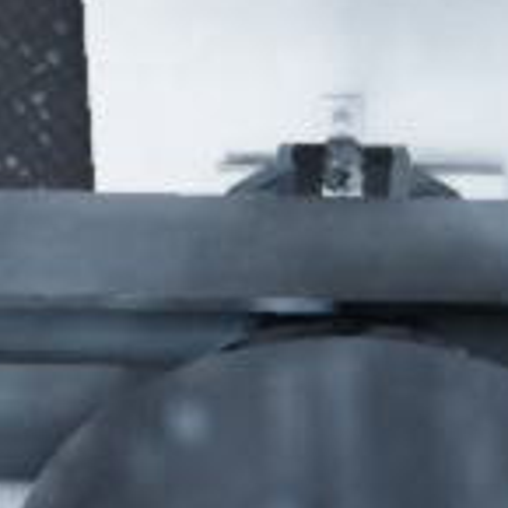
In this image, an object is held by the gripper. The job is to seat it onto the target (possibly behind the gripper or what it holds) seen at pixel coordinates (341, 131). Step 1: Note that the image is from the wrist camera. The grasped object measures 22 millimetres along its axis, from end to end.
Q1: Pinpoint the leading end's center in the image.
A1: x=342, y=151
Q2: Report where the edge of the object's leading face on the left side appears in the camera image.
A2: x=321, y=151
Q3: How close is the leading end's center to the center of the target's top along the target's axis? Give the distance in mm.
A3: Hard to tell from this far: roughly 4 to 28 mm. A closer look would settle it.
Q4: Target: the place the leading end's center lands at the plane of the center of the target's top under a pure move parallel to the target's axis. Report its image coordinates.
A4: x=341, y=132
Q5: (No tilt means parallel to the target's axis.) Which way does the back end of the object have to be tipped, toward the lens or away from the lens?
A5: Toward the lens
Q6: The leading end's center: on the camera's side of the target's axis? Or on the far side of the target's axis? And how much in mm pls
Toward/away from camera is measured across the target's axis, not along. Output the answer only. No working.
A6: 0.1 mm to the far side
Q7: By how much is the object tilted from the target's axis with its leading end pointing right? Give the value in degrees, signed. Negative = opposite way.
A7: 1
